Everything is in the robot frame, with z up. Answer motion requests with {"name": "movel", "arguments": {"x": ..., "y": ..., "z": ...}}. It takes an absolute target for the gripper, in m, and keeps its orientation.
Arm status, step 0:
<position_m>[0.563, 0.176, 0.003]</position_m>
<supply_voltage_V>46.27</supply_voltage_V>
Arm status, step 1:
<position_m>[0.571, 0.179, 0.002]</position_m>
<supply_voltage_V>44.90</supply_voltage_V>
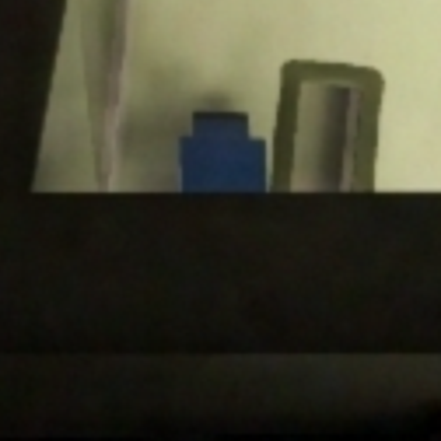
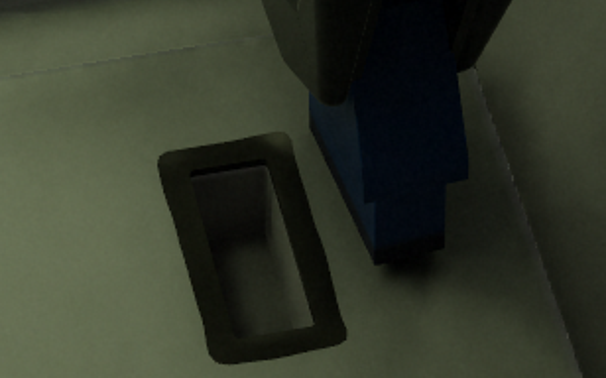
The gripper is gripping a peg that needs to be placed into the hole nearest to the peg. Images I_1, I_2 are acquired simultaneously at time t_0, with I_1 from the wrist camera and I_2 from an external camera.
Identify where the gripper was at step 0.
[0.563, 0.176, 0.003]

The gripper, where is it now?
[0.571, 0.179, 0.002]

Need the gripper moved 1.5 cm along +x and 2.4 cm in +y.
{"name": "movel", "arguments": {"x": 0.586, "y": 0.203, "z": 0.002}}

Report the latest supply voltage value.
44.90 V
